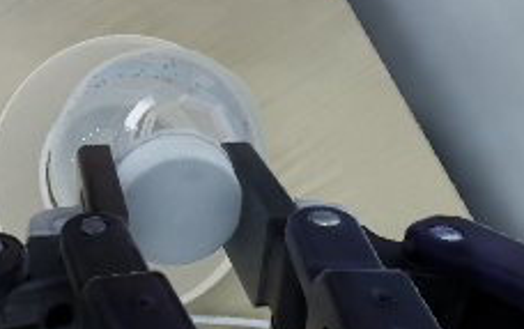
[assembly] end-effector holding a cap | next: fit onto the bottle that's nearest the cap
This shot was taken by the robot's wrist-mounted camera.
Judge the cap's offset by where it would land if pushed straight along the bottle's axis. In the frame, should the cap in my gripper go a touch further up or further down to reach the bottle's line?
up
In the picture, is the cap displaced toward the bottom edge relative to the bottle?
Yes
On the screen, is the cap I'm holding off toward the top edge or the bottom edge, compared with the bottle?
bottom
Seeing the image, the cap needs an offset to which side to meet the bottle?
The right
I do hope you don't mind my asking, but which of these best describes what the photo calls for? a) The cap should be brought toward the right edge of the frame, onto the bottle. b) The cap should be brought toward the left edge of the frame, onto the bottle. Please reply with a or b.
a
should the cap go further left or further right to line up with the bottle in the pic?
further right
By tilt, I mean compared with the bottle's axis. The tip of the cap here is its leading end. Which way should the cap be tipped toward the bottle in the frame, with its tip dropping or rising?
dropping
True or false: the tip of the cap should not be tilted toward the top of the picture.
True
